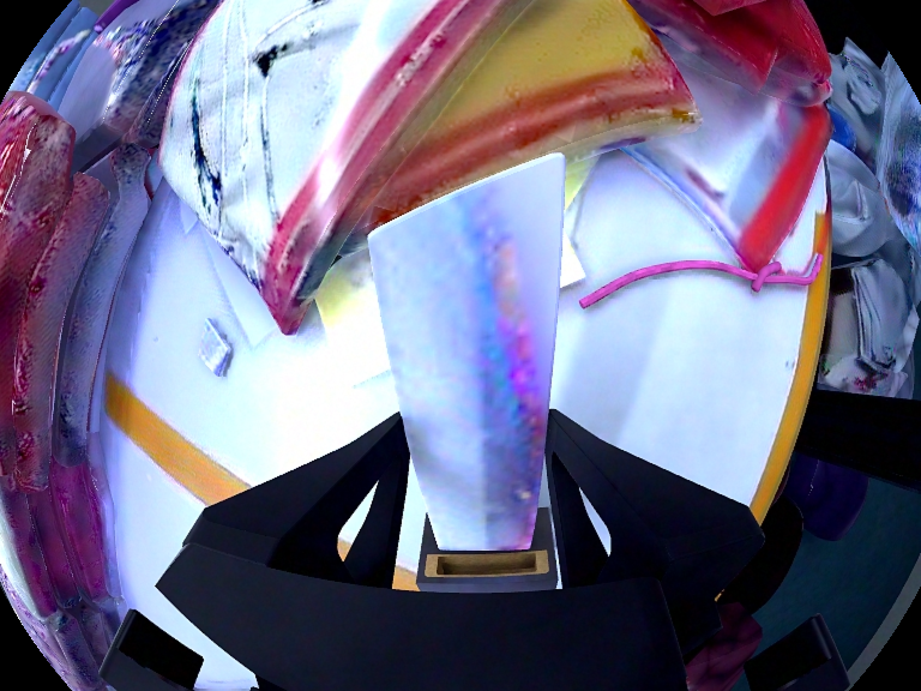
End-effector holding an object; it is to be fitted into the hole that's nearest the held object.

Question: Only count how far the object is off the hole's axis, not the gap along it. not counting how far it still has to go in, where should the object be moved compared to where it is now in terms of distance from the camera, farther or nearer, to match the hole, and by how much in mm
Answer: nearer, 7 mm

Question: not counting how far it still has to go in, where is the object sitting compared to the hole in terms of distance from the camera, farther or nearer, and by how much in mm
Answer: farther, 7 mm

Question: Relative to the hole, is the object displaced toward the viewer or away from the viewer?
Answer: Away from the viewer

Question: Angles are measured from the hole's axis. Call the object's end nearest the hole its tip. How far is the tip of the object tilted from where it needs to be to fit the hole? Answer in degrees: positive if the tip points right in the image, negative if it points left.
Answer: -4°

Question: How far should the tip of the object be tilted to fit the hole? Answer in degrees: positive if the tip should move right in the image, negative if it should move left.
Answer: +4°
